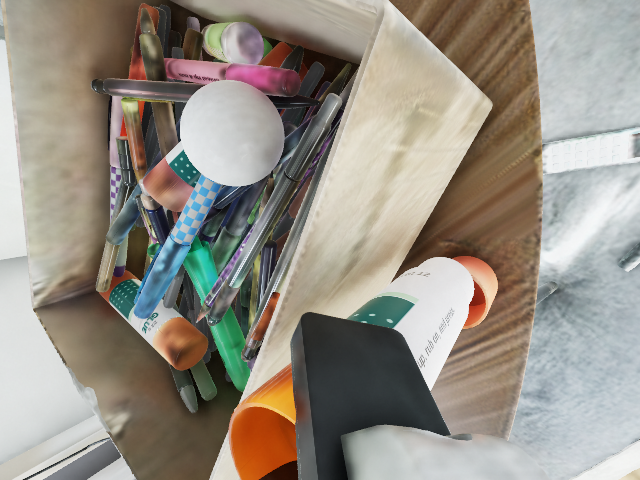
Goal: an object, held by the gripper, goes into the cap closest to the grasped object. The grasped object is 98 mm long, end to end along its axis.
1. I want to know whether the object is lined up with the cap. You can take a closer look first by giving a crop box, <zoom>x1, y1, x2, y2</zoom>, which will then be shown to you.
<zoom>380, 200, 520, 340</zoom>
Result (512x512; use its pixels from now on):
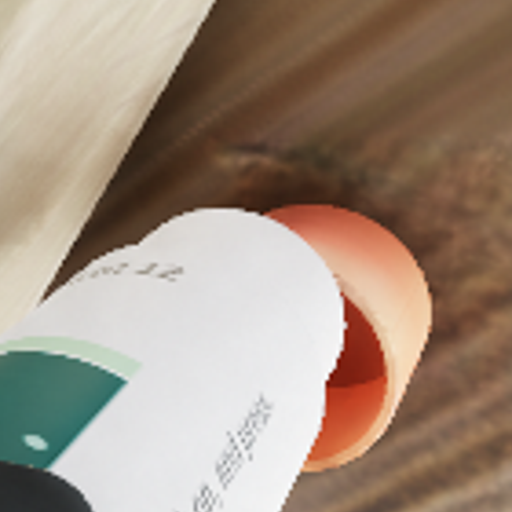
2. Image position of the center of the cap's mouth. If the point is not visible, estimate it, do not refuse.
(271, 363)
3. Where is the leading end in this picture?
(228, 311)
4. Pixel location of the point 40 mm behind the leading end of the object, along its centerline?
(104, 460)
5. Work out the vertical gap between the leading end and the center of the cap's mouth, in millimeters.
6.1 mm
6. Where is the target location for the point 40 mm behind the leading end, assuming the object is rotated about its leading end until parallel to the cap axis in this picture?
(91, 458)
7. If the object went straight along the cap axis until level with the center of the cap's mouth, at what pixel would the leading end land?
(244, 295)
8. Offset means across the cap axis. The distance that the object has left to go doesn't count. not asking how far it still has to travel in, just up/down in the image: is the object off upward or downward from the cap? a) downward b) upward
b
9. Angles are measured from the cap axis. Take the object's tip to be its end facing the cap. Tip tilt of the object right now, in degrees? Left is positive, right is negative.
+2°
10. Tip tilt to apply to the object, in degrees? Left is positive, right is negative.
-2°
